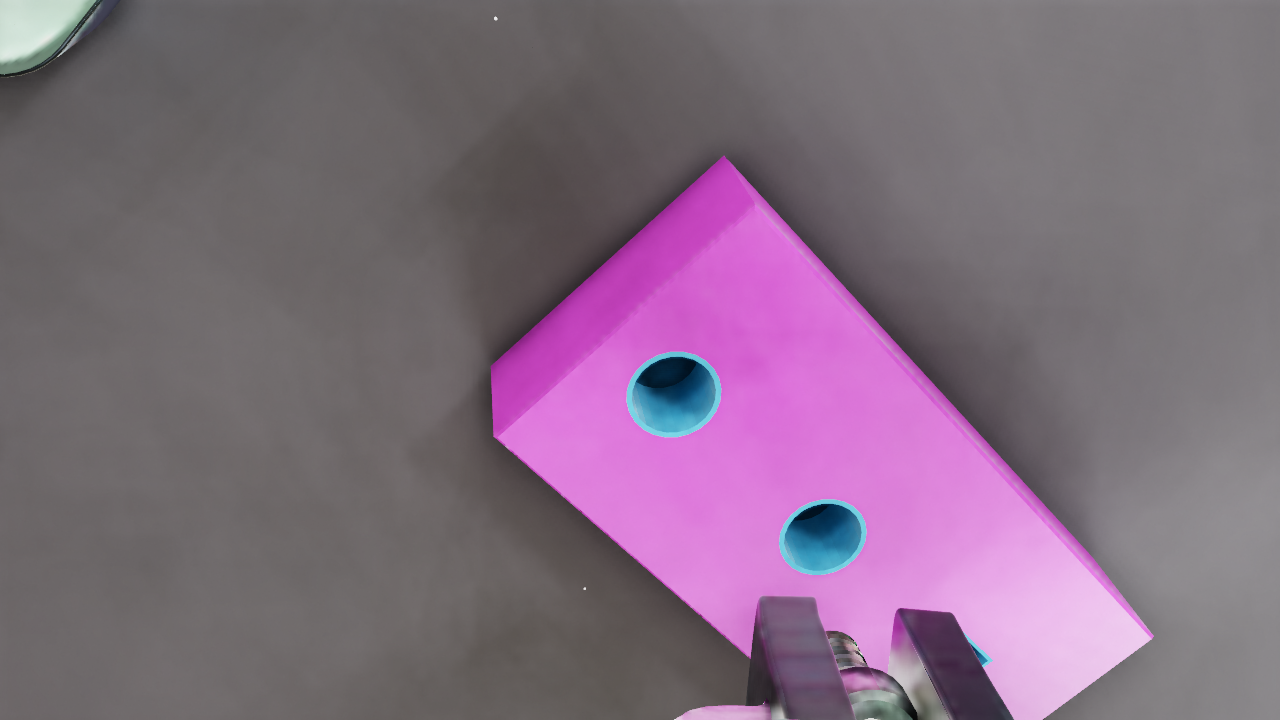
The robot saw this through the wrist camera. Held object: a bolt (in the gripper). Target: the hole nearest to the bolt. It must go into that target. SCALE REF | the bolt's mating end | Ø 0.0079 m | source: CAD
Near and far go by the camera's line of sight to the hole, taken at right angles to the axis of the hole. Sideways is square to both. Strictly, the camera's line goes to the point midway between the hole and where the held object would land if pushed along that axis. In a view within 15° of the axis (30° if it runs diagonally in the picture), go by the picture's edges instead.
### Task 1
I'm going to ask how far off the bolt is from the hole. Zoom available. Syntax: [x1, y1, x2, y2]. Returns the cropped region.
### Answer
[700, 410, 1010, 720]
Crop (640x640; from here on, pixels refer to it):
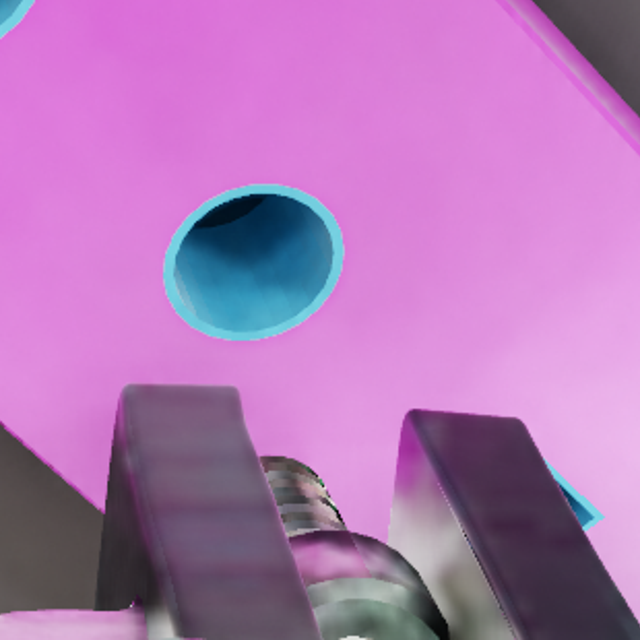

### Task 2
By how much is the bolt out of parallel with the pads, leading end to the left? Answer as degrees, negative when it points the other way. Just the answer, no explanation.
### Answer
2

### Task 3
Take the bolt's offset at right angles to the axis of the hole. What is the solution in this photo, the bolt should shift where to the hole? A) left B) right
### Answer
B

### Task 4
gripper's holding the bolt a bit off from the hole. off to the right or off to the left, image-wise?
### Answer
to the left

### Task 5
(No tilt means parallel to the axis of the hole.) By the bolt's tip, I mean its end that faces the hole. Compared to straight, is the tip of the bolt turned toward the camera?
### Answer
No

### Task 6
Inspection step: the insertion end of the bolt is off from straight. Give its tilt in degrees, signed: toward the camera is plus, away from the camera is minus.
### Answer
-14°
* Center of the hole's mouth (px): (253, 263)
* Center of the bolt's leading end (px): (269, 514)
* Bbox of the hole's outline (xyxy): [173, 193, 333, 331]
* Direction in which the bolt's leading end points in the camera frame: [-0.05, -0.19, 0.98]
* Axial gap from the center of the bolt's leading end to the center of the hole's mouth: 25.5 mm
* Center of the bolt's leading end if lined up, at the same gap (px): (353, 482)
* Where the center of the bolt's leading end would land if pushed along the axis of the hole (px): (179, 291)
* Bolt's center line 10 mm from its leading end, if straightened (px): (311, 618)
